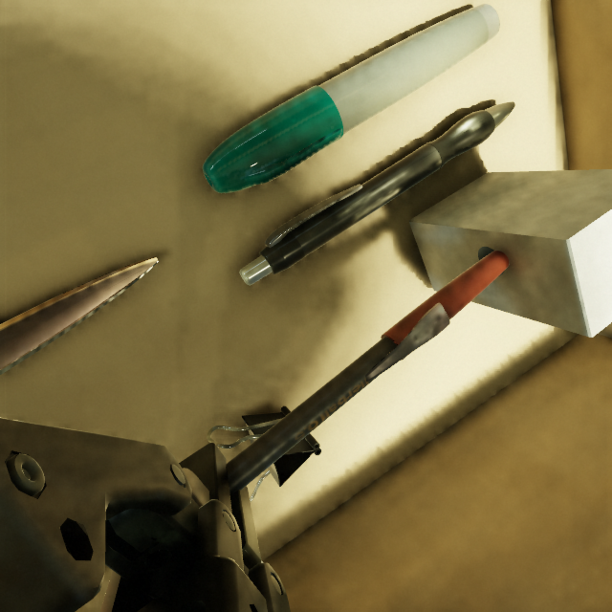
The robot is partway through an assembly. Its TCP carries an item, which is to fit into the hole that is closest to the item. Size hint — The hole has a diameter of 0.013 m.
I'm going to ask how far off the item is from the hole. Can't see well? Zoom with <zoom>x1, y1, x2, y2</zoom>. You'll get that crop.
<zoom>430, 170, 580, 320</zoom>
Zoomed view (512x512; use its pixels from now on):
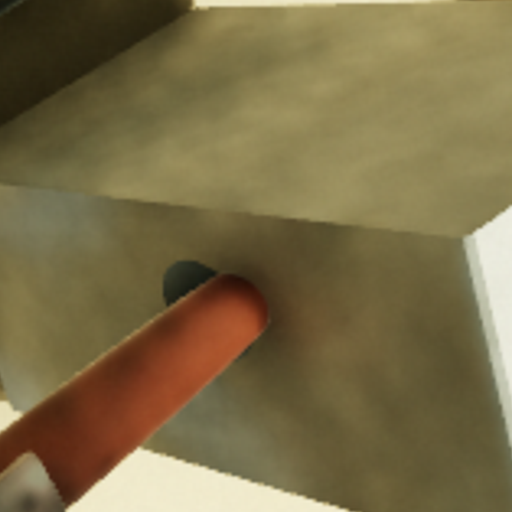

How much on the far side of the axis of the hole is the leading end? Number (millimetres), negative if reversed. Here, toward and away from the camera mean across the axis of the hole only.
-8

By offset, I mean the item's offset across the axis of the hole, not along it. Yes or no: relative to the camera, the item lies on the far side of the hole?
No

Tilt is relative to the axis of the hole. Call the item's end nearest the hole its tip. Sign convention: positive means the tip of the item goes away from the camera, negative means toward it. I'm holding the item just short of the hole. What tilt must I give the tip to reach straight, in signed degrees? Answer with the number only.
-1.8

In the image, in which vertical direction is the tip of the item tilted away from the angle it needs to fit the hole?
Up

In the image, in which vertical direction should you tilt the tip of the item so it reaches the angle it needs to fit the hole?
Down
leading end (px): (242, 300)
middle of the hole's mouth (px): (206, 311)
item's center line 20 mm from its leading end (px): (115, 404)
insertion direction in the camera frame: [0.82, -0.51, 0.25]
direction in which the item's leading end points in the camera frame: [0.77, -0.57, 0.29]
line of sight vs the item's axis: 53.5 degrees

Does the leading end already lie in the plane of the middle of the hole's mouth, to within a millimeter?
yes
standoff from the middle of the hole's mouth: 1 mm
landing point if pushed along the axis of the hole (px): (247, 297)
